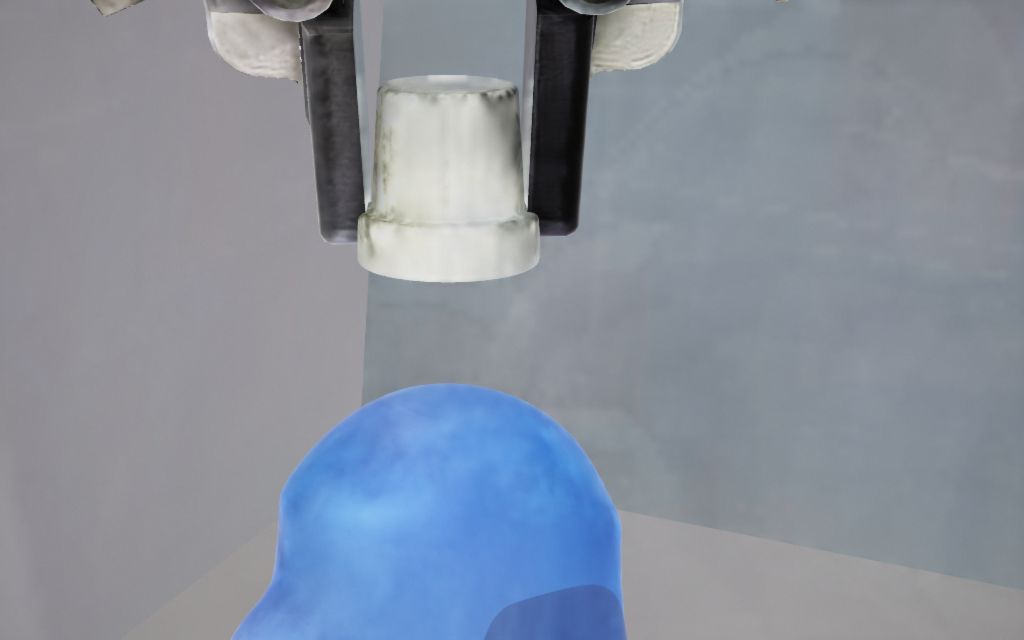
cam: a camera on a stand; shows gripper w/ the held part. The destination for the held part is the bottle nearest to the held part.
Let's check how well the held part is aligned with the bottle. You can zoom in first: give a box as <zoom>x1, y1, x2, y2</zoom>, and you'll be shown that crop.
<zoom>220, 0, 780, 560</zoom>
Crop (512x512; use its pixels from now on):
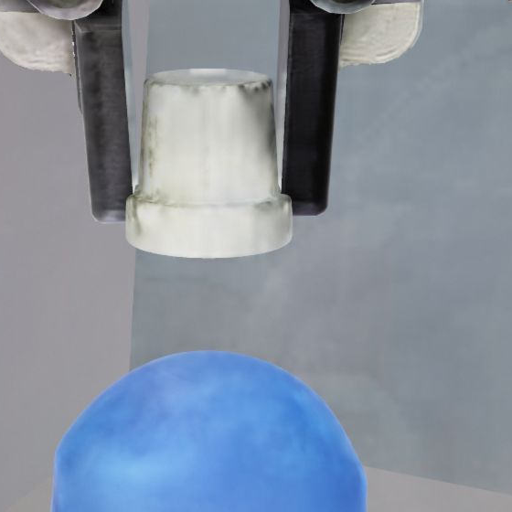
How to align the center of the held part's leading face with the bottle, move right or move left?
right
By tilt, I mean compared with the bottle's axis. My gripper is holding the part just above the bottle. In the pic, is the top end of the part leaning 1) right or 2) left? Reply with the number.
2
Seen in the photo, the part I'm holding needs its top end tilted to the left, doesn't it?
No
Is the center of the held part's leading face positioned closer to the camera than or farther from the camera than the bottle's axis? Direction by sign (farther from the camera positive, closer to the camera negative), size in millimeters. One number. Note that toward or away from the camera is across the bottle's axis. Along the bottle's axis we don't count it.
-7
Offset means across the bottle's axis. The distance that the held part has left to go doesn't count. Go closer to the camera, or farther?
Farther.
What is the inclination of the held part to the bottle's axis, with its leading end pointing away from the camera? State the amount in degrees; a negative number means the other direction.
-1
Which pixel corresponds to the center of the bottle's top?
[206, 359]
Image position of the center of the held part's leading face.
[209, 238]
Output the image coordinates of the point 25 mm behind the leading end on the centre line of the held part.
[208, 76]
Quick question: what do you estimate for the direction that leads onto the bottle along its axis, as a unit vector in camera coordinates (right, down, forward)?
[-0.07, 0.96, 0.28]
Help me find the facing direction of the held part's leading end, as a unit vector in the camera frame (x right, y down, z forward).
[-0.01, 0.96, 0.26]
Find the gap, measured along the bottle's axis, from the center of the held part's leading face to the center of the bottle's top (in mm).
22 mm
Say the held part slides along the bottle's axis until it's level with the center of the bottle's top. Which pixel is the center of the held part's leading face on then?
[201, 373]
